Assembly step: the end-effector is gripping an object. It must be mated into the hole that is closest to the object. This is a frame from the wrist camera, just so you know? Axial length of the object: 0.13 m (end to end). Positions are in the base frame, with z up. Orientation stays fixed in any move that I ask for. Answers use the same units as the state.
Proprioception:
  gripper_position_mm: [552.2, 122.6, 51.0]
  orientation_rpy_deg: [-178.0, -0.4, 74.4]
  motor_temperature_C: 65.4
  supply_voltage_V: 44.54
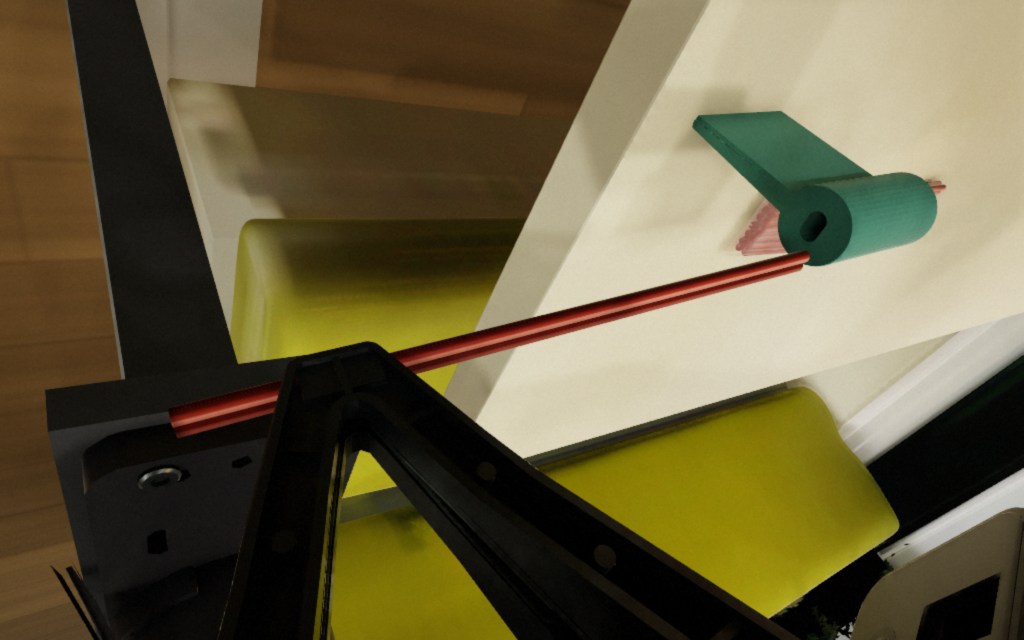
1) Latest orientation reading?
[-178.0, -0.4, 74.4]
